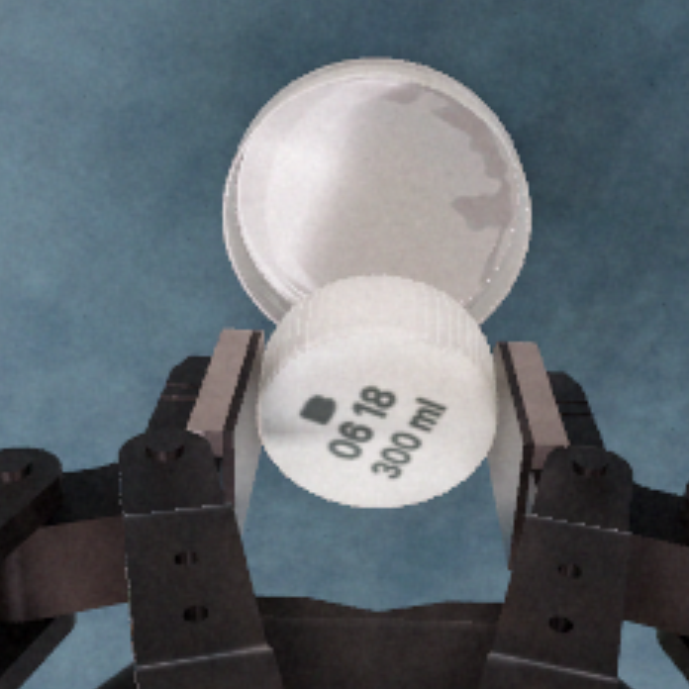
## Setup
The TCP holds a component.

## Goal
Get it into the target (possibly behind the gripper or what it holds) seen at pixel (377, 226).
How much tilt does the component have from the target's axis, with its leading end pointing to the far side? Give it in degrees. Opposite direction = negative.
-9
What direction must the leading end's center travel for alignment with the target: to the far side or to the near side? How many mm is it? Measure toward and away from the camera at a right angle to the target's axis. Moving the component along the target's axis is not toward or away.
Near side, 15.4 mm
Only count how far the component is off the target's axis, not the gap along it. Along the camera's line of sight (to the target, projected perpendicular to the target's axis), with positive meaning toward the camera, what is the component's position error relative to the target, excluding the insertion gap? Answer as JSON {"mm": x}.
{"mm": -15.4}
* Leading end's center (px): (379, 363)
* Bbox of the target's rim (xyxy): [227, 77, 525, 356]
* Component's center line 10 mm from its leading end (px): (377, 400)
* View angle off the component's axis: 39°
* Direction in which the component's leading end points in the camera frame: [-0.02, -0.62, 0.79]
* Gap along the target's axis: 26.7 mm
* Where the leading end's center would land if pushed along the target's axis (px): (379, 297)
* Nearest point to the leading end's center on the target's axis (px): (376, 285)
